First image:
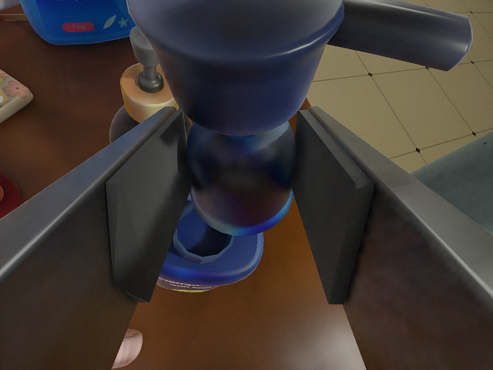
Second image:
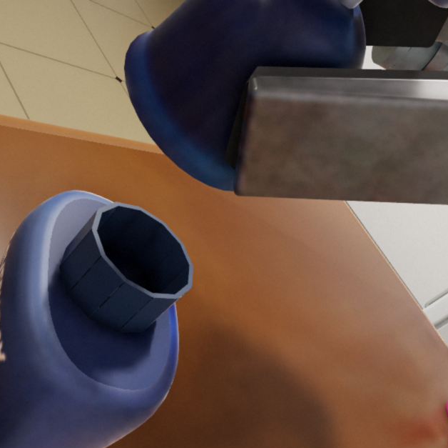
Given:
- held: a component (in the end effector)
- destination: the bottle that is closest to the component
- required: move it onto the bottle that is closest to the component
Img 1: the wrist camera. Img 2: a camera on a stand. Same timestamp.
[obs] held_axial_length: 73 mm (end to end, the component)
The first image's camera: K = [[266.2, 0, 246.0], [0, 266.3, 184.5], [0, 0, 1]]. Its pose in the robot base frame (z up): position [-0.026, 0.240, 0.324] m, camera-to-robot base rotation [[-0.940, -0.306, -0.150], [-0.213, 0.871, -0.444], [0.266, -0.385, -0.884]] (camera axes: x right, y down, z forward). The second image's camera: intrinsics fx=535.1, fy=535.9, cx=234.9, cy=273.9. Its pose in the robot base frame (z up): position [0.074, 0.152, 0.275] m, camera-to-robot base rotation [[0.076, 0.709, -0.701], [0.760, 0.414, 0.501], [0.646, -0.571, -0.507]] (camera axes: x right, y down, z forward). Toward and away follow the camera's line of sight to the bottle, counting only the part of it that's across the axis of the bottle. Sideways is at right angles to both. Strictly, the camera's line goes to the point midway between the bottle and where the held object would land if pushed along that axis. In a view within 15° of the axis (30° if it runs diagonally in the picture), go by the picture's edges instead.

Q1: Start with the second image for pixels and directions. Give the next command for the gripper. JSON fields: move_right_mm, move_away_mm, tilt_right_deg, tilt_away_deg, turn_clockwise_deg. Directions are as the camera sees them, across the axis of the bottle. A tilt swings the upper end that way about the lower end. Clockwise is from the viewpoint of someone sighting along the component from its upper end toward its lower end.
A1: {"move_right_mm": 12.0, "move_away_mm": -2.5, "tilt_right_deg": -7, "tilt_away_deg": 14, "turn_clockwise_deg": 0}
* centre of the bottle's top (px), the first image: (205, 227)
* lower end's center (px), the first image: (242, 184)
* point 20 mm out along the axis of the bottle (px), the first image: (211, 216)
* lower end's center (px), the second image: (203, 109)
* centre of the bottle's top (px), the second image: (146, 248)
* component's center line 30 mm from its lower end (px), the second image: (300, 22)
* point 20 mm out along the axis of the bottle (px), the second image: (191, 200)
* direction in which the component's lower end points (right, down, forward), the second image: [-0.66, 0.36, 0.66]
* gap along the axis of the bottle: 38.3 mm
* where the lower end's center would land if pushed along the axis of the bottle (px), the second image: (114, 214)
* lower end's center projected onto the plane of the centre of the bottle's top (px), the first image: (223, 212)
